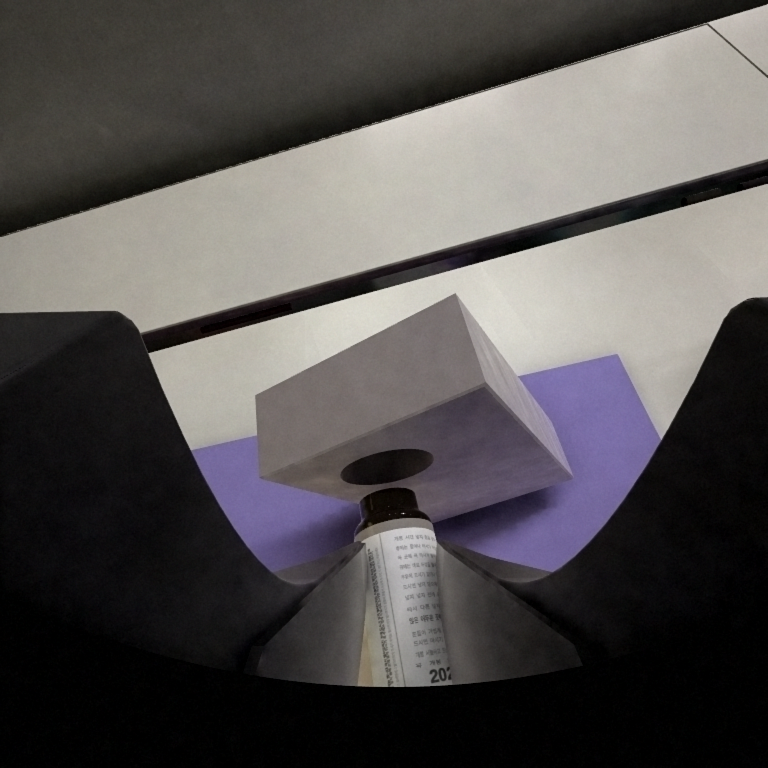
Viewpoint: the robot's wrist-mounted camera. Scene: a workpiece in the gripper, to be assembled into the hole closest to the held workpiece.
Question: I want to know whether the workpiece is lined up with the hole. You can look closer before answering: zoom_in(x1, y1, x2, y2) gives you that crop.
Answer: zoom_in(200, 380, 540, 720)
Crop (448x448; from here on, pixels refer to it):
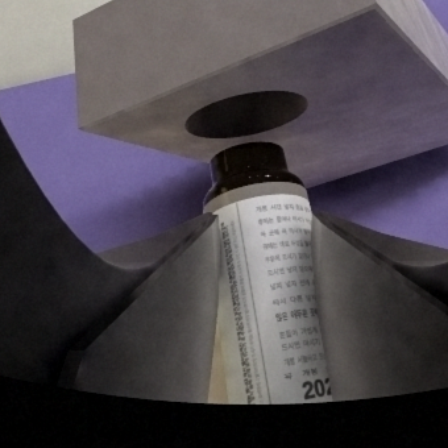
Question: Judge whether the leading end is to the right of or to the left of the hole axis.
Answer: Left
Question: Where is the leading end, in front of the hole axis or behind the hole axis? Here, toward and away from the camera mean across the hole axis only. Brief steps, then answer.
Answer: Leading end at (246, 158), hole at (247, 116)
Gap along the axis ≈ 6.5 mm
Pushed straight in, it lands at (242, 133)
Its miss has a component of 15.4 px away from the viewer
Scale that way ≈ 1.34 px/mm
Offset = 15.4 / 1.34 = 11.5 mm
Answer: Behind
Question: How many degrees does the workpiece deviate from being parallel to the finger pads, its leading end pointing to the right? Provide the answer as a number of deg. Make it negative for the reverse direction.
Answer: -10
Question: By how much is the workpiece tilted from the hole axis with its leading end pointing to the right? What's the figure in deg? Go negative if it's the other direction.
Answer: 0
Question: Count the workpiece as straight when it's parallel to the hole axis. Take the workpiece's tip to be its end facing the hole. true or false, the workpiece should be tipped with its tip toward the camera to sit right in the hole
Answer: true
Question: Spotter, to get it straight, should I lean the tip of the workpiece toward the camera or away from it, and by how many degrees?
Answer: Toward the camera, 7°
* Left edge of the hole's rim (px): (185, 128)
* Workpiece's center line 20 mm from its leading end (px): (262, 243)
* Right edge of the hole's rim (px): (308, 104)
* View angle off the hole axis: 71 degrees
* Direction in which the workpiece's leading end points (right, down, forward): [-0.17, -0.78, 0.60]
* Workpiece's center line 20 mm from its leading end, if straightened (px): (263, 245)
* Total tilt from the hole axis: 7 degrees
